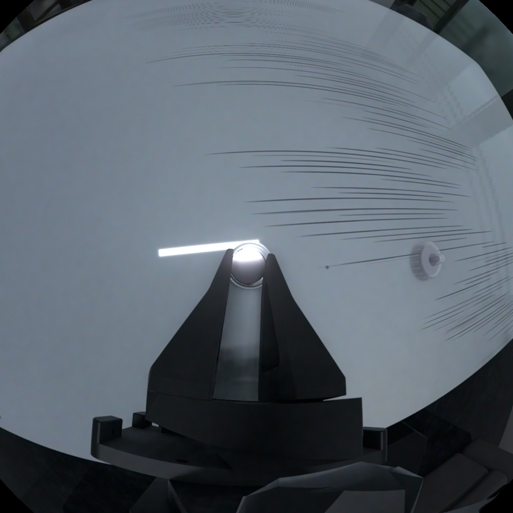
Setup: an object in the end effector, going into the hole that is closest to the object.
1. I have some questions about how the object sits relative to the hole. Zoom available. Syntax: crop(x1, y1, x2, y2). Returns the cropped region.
crop(200, 210, 300, 310)
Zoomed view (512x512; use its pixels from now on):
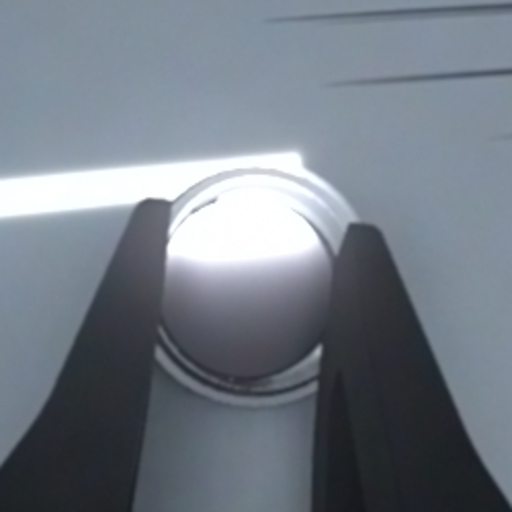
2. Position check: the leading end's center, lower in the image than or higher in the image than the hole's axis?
lower
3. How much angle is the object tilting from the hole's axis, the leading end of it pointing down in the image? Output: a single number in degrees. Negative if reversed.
1
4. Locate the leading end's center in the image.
[244, 290]
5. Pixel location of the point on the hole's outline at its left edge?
[161, 276]
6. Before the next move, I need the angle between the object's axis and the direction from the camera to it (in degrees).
7 degrees
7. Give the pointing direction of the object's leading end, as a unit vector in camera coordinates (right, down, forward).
[-0.13, 0.12, 0.98]
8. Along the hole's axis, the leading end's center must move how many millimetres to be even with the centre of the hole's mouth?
Can't tell exactly from nearly end-on: probably 0 to 15 mm. A side view would help.
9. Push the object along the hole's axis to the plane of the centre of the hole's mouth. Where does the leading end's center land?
[241, 292]
